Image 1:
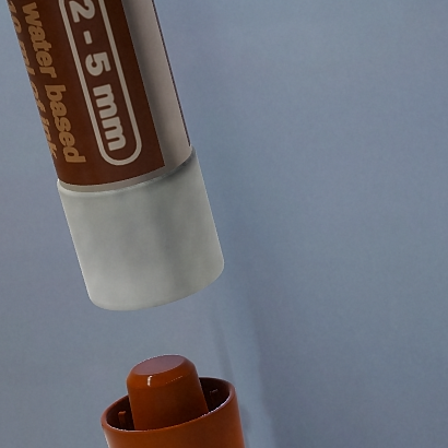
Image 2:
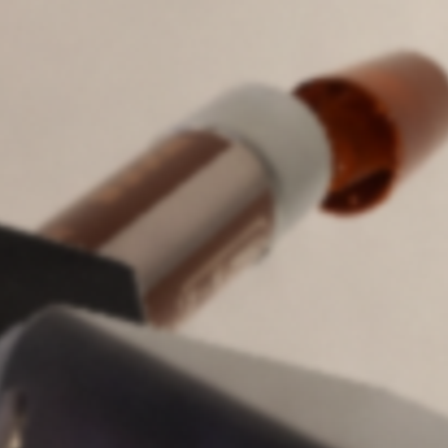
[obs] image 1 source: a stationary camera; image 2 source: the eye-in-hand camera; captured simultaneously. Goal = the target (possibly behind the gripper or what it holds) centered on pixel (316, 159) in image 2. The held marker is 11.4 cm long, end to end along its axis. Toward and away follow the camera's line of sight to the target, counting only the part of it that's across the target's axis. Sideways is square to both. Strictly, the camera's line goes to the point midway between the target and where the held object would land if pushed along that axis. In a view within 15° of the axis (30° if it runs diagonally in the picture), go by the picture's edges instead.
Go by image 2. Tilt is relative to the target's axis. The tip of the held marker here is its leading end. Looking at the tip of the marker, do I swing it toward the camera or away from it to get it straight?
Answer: Toward

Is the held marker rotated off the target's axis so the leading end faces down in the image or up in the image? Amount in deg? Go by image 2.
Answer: 5° up

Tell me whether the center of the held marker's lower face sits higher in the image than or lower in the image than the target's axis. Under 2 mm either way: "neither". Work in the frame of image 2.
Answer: Higher

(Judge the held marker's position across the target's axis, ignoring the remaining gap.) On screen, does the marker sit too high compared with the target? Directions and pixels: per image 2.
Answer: Yes

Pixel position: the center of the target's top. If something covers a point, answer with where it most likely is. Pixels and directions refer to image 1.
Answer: (158,364)

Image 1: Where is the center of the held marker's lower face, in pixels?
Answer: (157,280)

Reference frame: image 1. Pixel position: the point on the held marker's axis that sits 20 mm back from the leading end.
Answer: (118,136)

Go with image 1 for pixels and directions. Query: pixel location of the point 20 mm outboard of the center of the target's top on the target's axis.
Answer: (122,218)

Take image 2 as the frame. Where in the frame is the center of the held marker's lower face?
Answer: (262,155)

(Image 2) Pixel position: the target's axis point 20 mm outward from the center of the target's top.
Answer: (239,205)

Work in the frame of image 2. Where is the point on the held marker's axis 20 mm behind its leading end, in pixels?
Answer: (191,212)

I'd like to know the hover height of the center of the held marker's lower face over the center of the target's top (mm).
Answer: 10.2

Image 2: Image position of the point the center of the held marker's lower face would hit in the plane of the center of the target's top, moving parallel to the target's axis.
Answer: (300,133)

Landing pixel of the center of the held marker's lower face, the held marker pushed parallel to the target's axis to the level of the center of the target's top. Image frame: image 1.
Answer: (174,353)
